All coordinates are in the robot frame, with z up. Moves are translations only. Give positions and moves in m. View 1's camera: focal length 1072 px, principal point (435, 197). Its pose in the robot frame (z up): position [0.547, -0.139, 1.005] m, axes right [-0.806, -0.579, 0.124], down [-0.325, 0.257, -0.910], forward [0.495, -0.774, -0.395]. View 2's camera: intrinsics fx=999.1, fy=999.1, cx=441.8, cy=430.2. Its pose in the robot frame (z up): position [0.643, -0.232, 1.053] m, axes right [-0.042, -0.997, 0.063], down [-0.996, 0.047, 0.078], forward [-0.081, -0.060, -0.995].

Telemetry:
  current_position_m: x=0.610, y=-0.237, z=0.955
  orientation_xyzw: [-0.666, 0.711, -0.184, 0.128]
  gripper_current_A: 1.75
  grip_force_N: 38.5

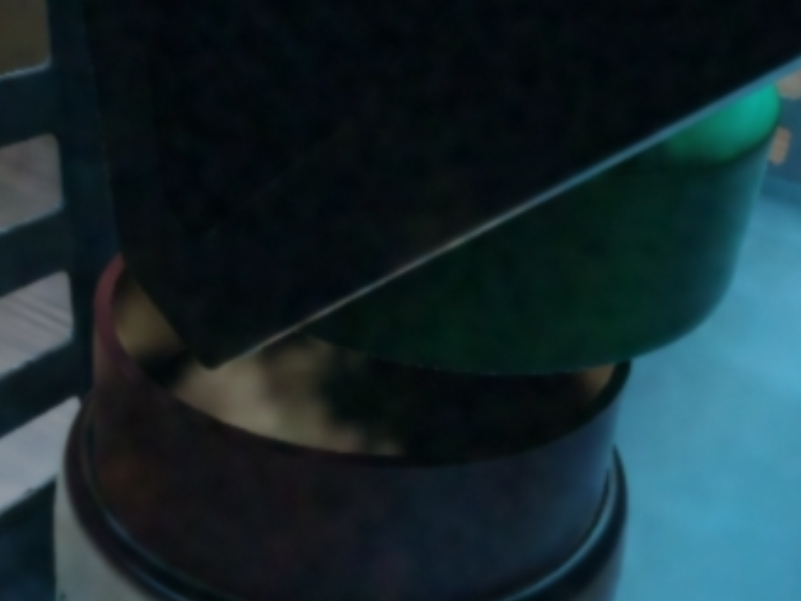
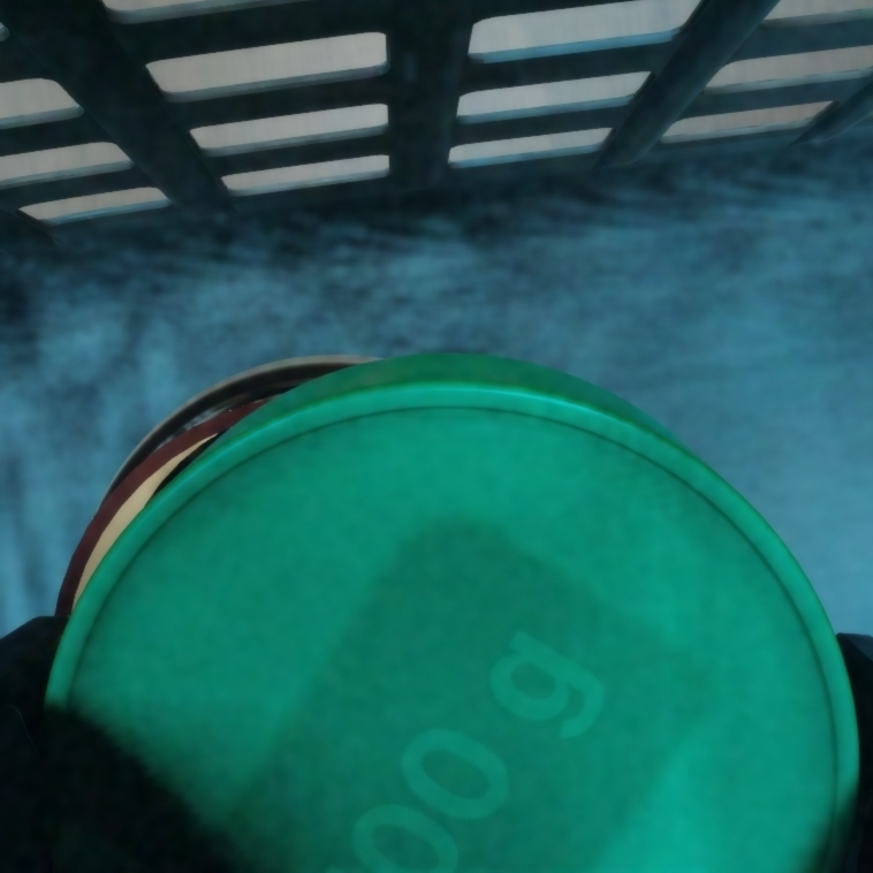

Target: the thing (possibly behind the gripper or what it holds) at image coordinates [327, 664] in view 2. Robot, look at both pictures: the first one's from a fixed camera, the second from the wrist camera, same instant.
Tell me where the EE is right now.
x=0.610, y=-0.237, z=0.955
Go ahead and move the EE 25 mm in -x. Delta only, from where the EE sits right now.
x=-0.025, y=0.000, z=0.000
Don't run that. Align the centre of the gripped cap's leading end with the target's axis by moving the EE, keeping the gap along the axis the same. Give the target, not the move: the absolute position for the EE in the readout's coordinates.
x=0.610, y=-0.225, z=0.955
